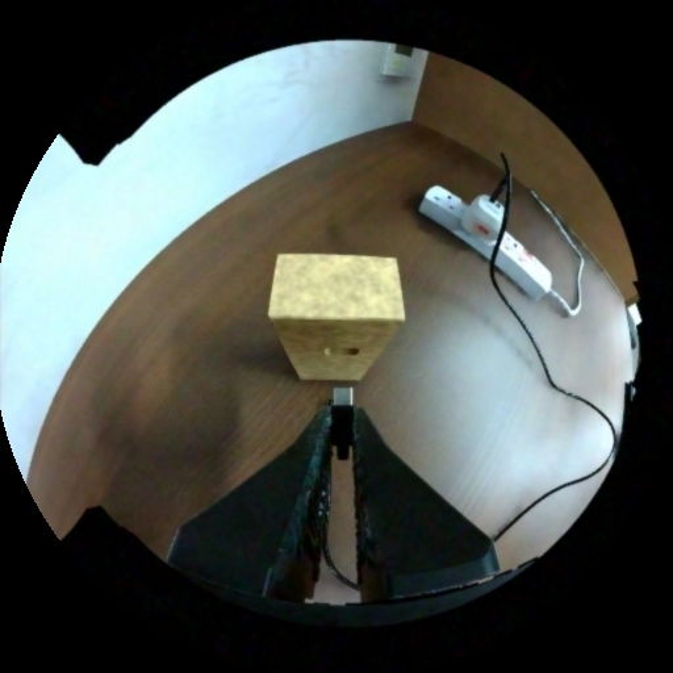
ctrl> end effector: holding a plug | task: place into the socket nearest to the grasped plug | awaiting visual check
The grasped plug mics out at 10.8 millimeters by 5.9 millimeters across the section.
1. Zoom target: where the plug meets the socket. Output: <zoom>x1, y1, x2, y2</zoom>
<zoom>250, 300, 440, 490</zoom>
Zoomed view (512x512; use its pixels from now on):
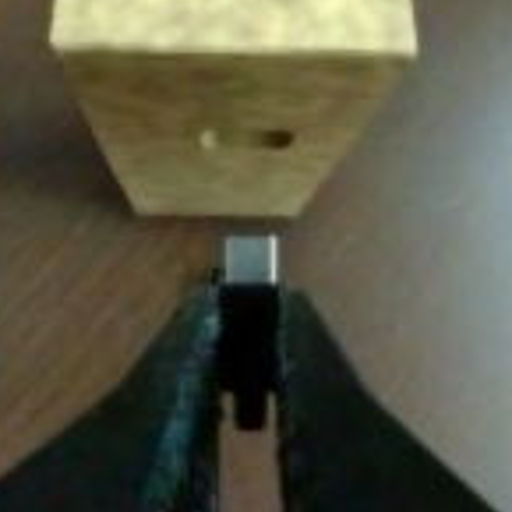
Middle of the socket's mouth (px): [247, 139]
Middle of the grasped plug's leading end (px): [251, 237]
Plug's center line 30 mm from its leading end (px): [250, 419]
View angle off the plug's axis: 87°
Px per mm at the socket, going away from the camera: 1.7
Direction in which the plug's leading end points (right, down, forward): [0.01, -0.96, 0.27]
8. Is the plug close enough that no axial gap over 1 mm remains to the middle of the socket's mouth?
No
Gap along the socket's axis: 1.76 cm
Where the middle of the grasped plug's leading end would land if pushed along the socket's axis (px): [251, 133]
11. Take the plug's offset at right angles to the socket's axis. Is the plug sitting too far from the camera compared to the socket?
No
